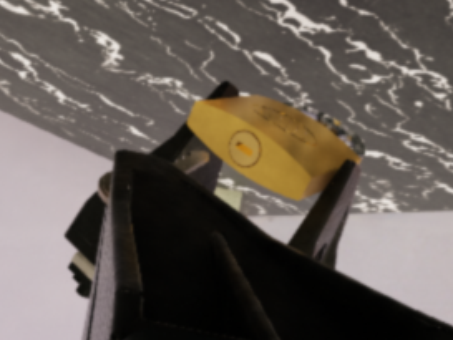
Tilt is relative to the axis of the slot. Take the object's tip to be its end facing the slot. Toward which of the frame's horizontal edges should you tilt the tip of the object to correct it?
Toward the bottom edge
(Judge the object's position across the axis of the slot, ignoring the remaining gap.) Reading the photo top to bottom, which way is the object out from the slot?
Toward the top
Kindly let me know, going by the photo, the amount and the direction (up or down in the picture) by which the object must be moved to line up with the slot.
Down, 0.8 mm
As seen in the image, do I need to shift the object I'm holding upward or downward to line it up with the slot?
downward
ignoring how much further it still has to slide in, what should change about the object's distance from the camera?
make it farther
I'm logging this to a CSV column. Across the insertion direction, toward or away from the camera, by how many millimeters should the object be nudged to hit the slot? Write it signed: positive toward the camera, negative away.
-1.4
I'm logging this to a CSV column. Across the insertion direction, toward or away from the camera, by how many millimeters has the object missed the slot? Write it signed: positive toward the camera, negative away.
1.4
